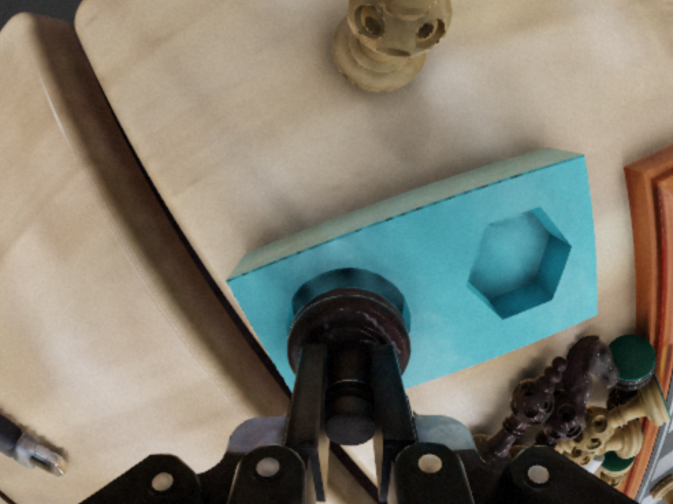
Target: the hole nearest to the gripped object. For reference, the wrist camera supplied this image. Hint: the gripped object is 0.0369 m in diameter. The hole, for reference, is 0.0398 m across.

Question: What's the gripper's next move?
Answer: Move the gripped object 2 mm closer to the camera. Then push it straight in.
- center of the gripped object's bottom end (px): (348, 337)
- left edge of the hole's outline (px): (285, 328)
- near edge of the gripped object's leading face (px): (347, 284)
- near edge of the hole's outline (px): (347, 267)
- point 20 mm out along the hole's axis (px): (349, 366)
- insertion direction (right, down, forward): [-0.01, -0.43, 0.90]
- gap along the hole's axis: 2 mm
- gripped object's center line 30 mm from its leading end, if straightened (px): (349, 405)
